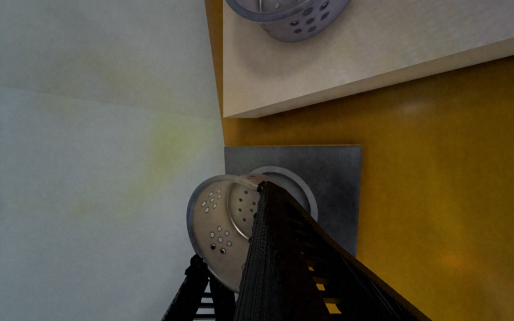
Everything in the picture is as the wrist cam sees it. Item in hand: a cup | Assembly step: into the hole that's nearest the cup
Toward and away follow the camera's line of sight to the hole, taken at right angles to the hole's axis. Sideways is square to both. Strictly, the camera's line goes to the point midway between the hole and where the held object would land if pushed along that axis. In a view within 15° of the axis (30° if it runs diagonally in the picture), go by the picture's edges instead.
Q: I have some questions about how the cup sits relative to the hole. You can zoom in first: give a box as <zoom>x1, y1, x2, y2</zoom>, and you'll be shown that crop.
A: <zoom>210, 140, 360, 290</zoom>
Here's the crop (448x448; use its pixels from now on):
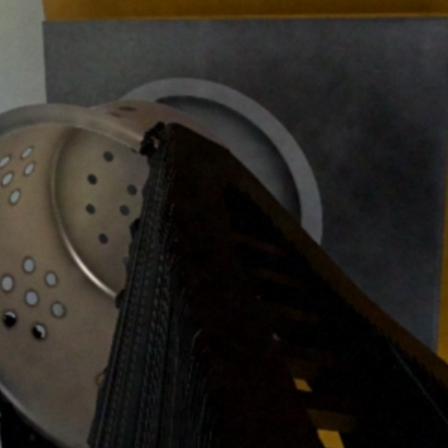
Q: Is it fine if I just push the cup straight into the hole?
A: No. Tilt the cup's back end 3° left, pivoting on its leading end. Shift the cup 6 mm right and 6 mm away from the camera. Then slide it straight in.
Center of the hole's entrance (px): [189, 201]
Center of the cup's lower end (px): [147, 210]
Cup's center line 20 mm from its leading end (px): [111, 251]
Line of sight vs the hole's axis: 31°
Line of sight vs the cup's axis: 36°
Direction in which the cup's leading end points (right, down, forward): [0.41, -0.17, 0.90]
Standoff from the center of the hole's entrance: 29 mm
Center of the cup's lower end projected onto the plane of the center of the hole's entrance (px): [187, 173]
